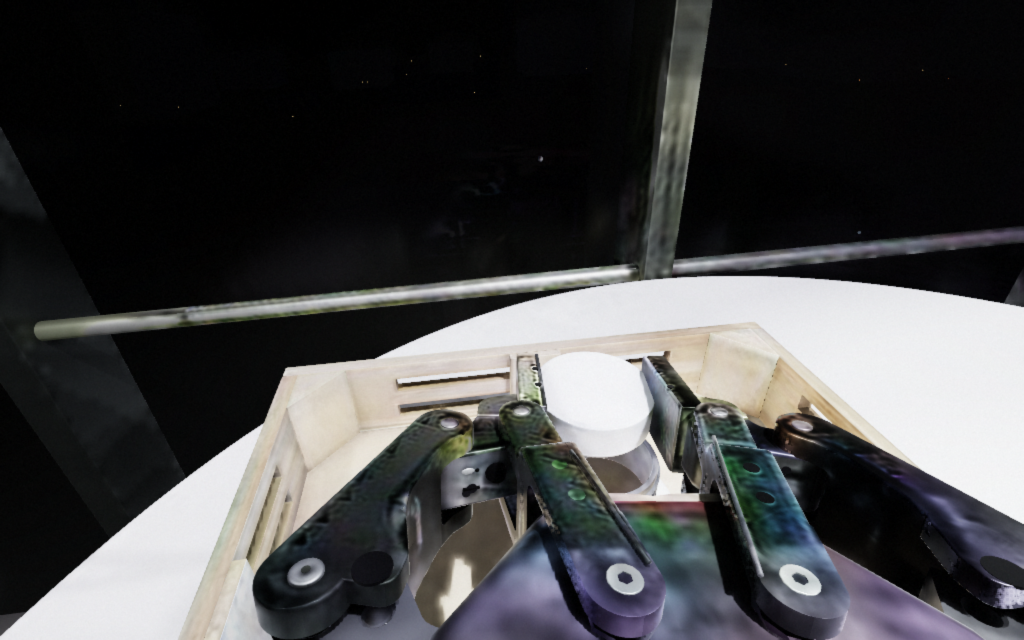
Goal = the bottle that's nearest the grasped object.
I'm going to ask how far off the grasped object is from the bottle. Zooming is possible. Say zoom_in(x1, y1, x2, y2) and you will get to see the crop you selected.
zoom_in(490, 330, 750, 590)
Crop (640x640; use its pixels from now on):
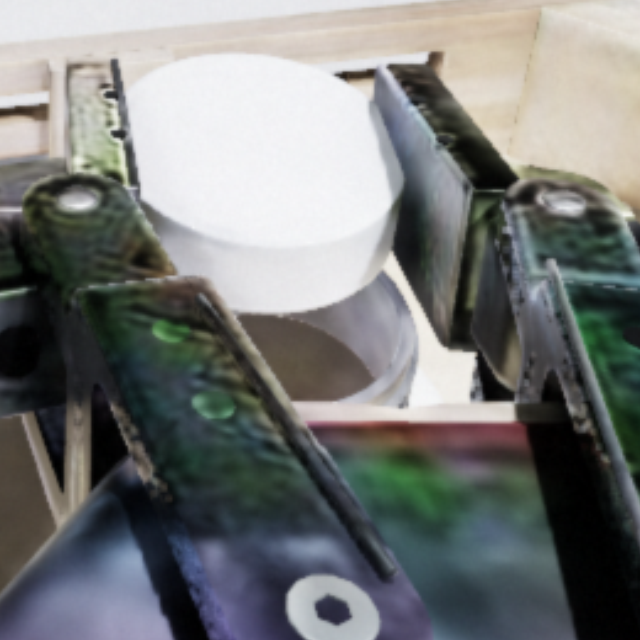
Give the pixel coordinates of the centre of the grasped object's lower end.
[246, 204]
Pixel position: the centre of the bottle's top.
[282, 308]
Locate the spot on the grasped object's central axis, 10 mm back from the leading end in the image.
[254, 148]
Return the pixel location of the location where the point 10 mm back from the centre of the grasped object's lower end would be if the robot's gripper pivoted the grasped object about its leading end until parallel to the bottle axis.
[251, 147]
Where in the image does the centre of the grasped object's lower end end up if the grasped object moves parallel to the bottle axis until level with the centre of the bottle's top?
[240, 262]
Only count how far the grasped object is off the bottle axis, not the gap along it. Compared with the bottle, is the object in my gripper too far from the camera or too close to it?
It's too far from the camera.
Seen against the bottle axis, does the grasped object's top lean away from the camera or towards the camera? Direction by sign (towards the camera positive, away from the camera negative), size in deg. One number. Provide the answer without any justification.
0
